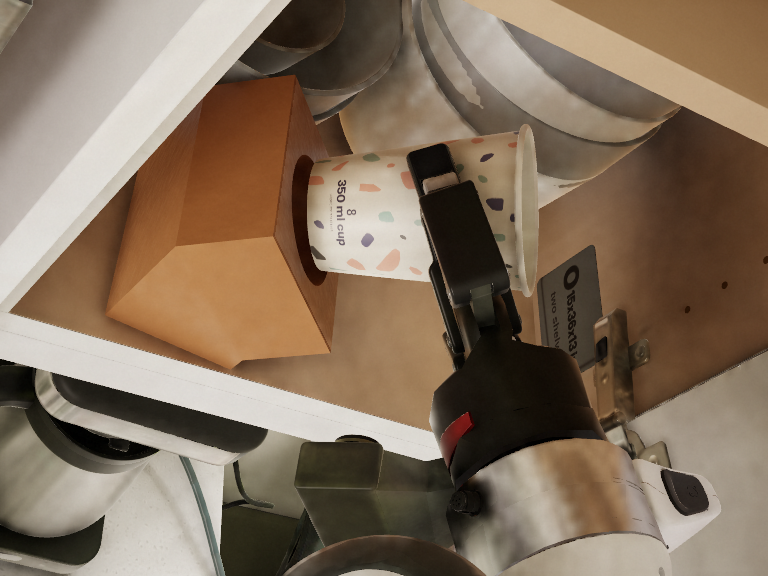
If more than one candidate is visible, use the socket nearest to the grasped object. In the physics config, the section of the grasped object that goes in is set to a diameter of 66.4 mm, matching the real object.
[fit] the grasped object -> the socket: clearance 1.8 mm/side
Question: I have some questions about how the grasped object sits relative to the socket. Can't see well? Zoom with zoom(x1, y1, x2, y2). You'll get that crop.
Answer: zoom(230, 70, 600, 440)
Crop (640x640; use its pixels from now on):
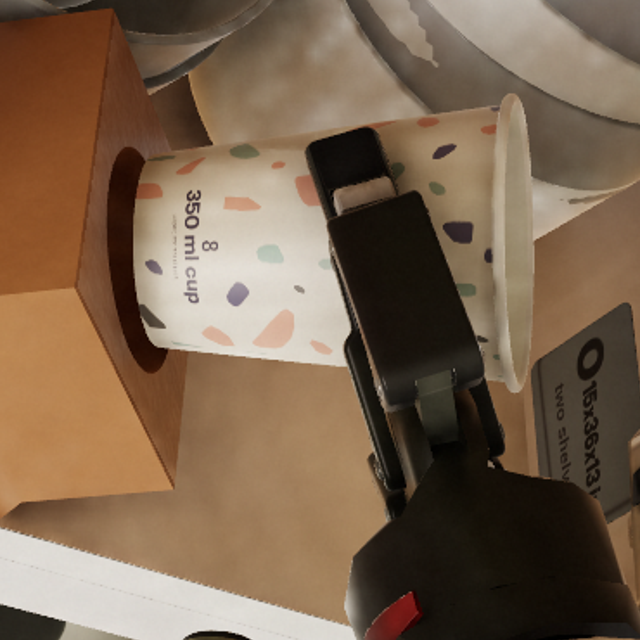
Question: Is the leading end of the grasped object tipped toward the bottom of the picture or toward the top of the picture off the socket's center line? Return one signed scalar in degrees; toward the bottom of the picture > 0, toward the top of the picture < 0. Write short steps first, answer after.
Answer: Leading end at [157, 251]
50 mm back along its center line: [317, 248]
If it were straight, that would be at [316, 234]
The difference has a component of 14.3 px toward the bottom of the picture
At about 3.31 px/mm, that's 14.3 / 3.31 = 4.3 mm
Its tail end leans asin(4.3 / 50) = 5° that way, so its leading end points toward the top of the picture
Answer: -5
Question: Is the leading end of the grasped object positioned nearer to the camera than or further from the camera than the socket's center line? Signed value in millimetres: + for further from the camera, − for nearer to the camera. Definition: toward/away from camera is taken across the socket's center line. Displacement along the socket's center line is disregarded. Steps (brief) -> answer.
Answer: Leading end at [157, 251], socket at [141, 260]
Gap along the axis ≈ 4.6 mm
Pushed straight in, it lands at [143, 252]
Its miss has a component of 2.3 px further from the camera
Scale that way ≈ 0.89 px/mm
Offset = 2.3 / 0.89 = 2.6 mm
Answer: 2.6
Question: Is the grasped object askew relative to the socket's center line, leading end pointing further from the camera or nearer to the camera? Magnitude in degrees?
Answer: nearer, 1 degree
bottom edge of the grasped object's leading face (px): [159, 348]
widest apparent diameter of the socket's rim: 228 px
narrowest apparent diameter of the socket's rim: 63 px
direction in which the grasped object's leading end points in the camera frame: [-0.98, 0.01, 0.20]
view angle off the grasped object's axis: 76 degrees
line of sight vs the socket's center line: 74 degrees
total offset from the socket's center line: 3.5 mm
